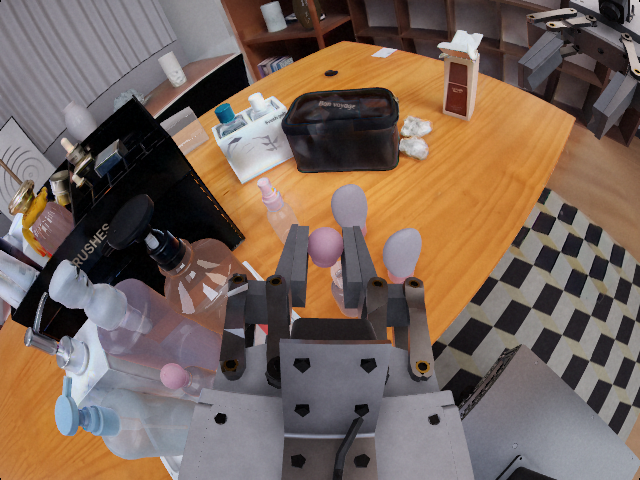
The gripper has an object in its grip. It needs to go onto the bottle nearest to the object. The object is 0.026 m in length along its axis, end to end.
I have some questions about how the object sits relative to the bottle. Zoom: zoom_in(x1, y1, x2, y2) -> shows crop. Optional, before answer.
zoom_in(280, 230, 380, 330)
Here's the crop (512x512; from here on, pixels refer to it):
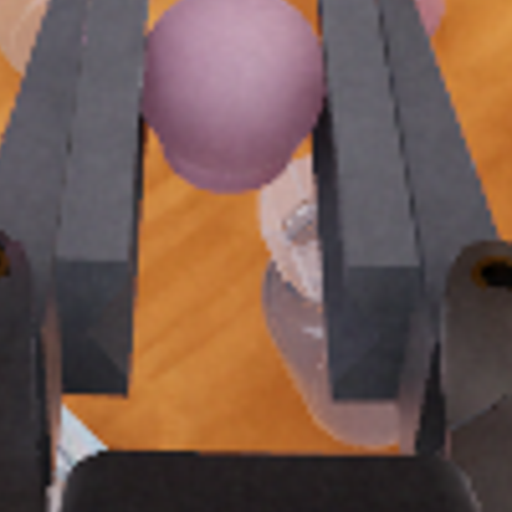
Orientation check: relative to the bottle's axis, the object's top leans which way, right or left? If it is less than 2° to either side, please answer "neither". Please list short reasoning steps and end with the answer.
Leading end at (227, 139)
20 mm back along its center line: (233, 44)
If it were straight, that would be at (195, 64)
The difference has a component of 43.1 px right
At about 7.74 px/mm, that's 43.1 / 7.74 = 5.6 mm
Its top leans asin(5.6 / 20) = 16° that way, so its leading end points left
Final answer: right
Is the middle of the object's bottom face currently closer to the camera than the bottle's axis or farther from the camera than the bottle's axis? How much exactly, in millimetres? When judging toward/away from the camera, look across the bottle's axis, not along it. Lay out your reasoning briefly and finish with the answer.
Leading end at (227, 139), bottle at (310, 201)
Gap along the axis ≈ 35.9 mm
Pushed straight on, it lands at (274, 245)
Its miss has a component of 27.5 px closer to the camera
Scale that way ≈ 5.42 px/mm
Offset = 27.5 / 5.42 = 5.1 mm
Final answer: 5.1 mm closer
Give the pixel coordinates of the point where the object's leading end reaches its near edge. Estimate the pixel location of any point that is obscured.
(249, 192)
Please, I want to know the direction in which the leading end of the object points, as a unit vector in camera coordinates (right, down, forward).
[-0.03, 0.66, 0.75]
